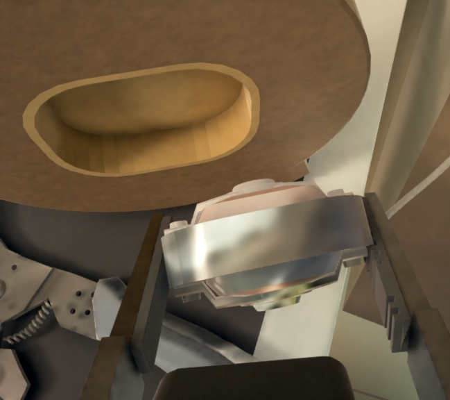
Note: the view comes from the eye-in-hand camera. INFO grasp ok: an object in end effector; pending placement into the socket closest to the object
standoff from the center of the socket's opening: 23.5 mm
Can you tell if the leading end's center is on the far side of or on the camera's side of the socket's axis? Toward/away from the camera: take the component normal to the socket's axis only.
far side
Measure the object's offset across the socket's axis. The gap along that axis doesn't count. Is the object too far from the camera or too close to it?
Too far from the camera, by 2.7 mm.
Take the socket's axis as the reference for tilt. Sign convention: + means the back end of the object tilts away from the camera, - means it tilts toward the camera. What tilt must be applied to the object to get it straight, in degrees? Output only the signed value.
-11.4
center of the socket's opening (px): (152, 129)
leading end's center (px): (253, 184)
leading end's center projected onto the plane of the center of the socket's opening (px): (239, 120)
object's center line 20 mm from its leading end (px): (266, 247)
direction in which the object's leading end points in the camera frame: [-0.21, -0.97, 0.16]
